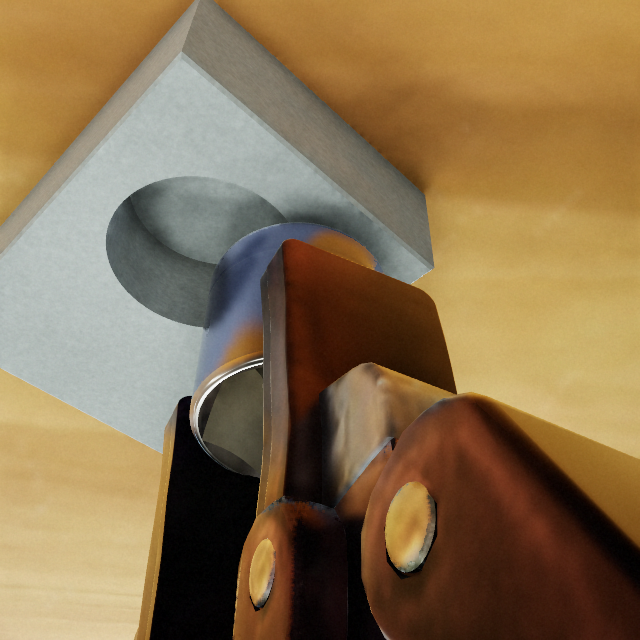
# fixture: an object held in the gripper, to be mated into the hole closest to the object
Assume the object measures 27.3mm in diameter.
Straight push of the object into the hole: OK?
Not yet. Move the object 15 mm to the left and 1 mm toward the viewer. Then push it straight in.
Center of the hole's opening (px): (204, 259)
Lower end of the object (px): (299, 287)
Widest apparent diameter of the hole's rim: 198 px
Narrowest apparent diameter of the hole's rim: 149 px
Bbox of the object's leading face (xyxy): [213, 216, 385, 347]
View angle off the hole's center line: 41°
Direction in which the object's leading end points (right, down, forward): [0.00, -0.68, 0.73]
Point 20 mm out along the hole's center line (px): (184, 353)
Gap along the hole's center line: 2 mm
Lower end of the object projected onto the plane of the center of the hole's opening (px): (300, 278)
